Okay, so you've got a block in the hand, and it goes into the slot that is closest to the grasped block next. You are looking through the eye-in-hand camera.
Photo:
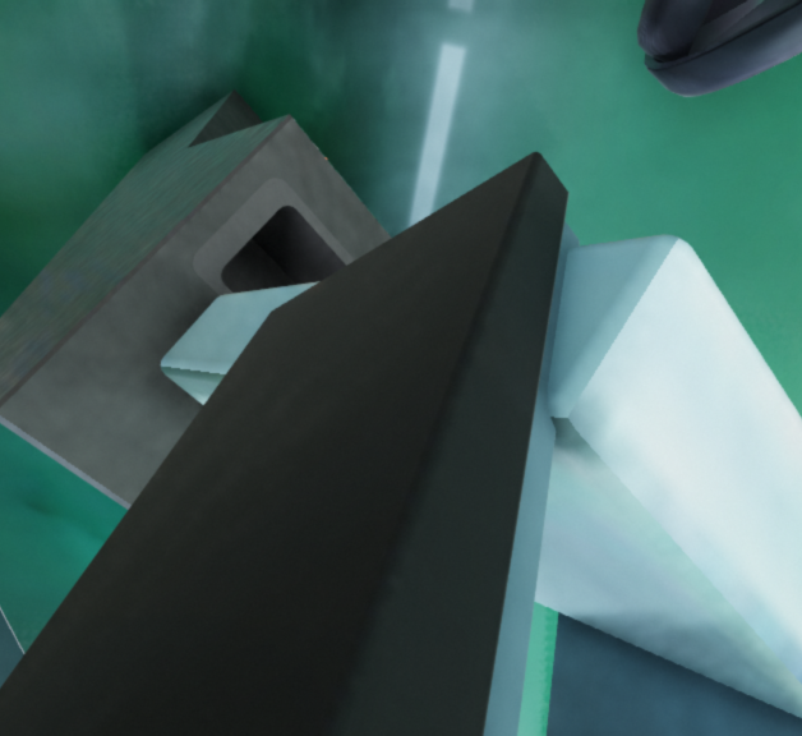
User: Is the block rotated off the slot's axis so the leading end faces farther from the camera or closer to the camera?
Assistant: farther
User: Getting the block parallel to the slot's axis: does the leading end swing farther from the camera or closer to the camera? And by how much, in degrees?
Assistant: closer, 2.8 degrees
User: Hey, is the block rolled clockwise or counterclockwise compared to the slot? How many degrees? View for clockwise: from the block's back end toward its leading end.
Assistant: counterclockwise, 0.5 degrees
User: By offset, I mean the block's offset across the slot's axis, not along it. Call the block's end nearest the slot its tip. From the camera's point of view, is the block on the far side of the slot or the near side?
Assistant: The near side
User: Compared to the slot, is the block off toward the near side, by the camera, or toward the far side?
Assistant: Toward the near side, 7.8 mm.
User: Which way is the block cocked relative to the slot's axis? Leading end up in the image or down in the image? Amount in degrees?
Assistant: down, 4.9 degrees
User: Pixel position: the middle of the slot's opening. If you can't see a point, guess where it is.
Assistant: (340, 328)
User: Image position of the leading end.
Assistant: (287, 412)
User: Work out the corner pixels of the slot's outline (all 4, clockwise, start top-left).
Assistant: (287, 200), (440, 370), (385, 440), (215, 275)
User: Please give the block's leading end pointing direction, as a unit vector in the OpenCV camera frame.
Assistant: [-0.59, -0.04, 0.80]
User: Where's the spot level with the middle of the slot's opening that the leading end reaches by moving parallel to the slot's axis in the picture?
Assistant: (273, 406)
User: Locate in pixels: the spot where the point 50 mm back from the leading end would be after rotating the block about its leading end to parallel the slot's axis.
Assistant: (465, 489)
